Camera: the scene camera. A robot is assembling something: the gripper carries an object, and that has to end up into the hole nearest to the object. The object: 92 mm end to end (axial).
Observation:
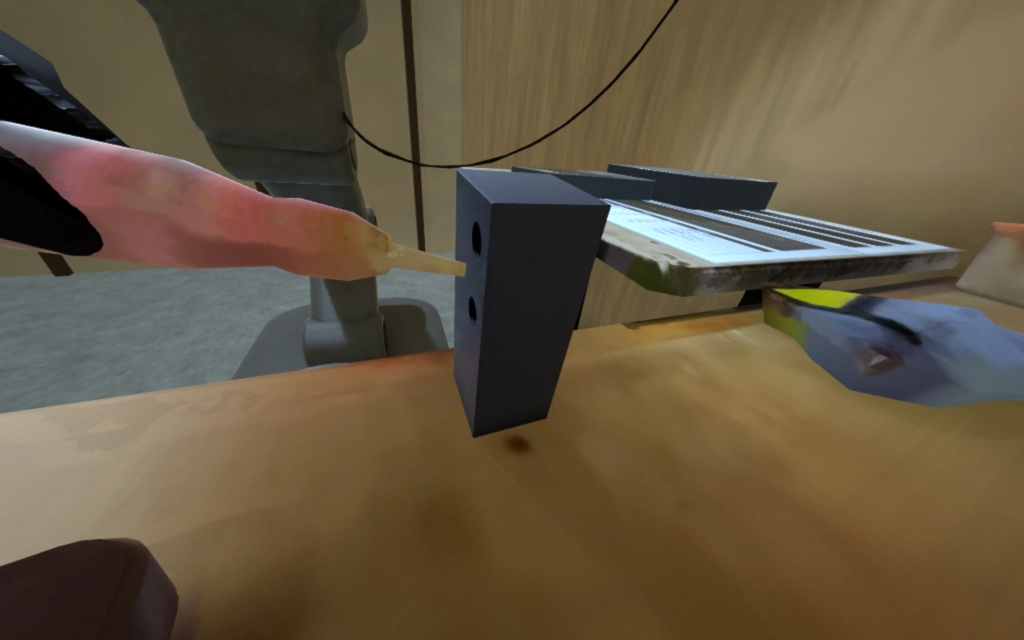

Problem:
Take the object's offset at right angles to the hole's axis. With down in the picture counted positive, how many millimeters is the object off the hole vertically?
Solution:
7.2 mm
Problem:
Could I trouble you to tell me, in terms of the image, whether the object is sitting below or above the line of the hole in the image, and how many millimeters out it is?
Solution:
Below, 7.2 mm
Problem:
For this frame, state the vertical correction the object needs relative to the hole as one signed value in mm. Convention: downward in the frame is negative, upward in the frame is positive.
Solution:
+7.2 mm
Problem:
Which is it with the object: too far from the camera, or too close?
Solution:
Too far from the camera, 1.8 mm.
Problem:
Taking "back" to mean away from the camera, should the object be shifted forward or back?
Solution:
forward
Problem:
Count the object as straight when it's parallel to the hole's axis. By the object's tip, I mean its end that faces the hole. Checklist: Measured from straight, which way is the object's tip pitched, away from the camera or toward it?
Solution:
The tip is pitched 10° toward the camera.
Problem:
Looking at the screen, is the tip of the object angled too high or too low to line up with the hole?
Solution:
Too low
